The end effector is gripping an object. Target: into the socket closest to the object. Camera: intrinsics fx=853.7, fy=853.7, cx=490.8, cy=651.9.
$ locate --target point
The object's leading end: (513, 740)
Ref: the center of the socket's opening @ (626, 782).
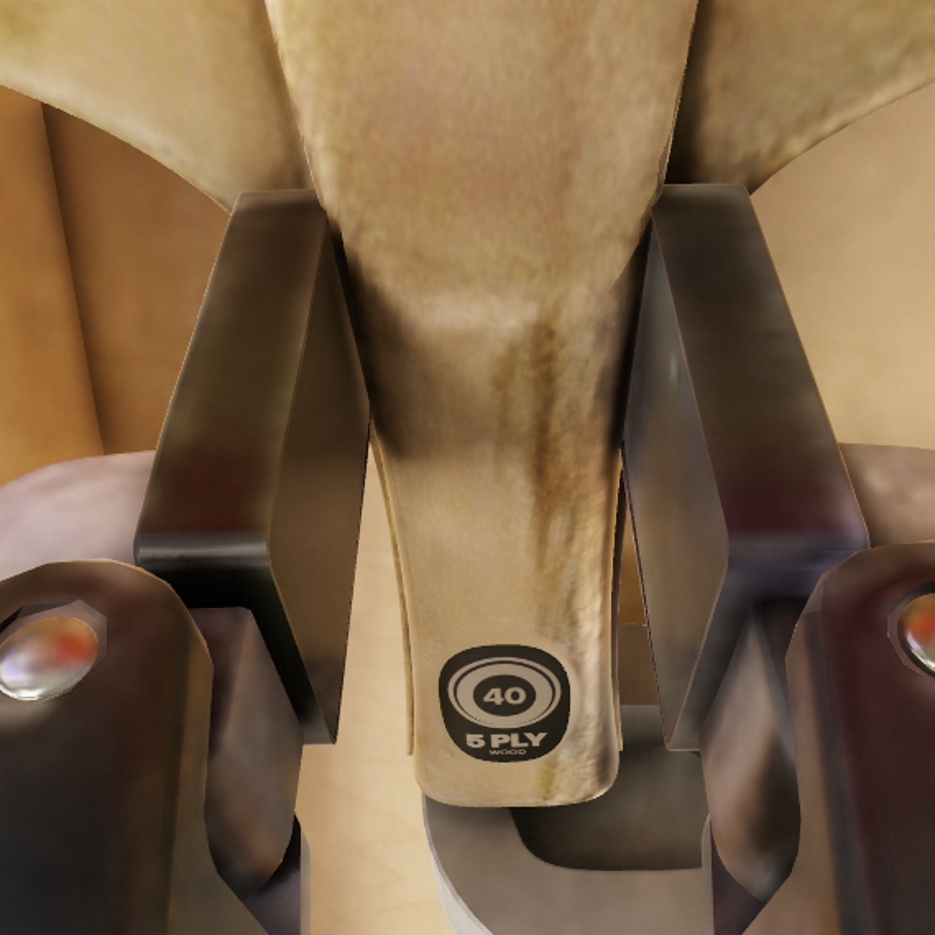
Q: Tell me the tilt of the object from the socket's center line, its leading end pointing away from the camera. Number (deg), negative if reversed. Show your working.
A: If it were straight, the object would be seen about 30° from end-on
It's seen about 31° from end-on
Its rear end leans 31 - 30 = 1° away from the camera, so its leading end points toward the camera
Final answer: -1
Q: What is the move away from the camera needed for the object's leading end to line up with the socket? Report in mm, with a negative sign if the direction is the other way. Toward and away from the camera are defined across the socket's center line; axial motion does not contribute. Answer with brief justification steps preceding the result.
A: Leading end at (513, 740), socket at (626, 782)
Gap along the axis ≈ 1.6 mm
Pushed straight in, it lands at (513, 745)
Its miss has a component of 22.1 px away from the camera
Scale that way ≈ 5.58 px/mm
Offset = 22.1 / 5.58 = 4.0 mm
Final answer: -4.0
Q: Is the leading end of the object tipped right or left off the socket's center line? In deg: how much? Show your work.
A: Leading end at (513, 740)
50 mm back along its center line: (513, 511)
If it were straight, that would be at (514, 515)
The difference has a component of 2.0 px left
At about 8.88 px/mm, that's 2.0 / 8.88 = 0.2 mm
Its rear end leans asin(0.2 / 50) = 0° that way
Final answer: 0°
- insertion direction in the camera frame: [0.02, 0.59, 0.81]
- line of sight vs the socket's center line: 28°
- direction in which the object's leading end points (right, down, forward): [0.02, 0.60, 0.80]
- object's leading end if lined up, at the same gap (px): (627, 777)
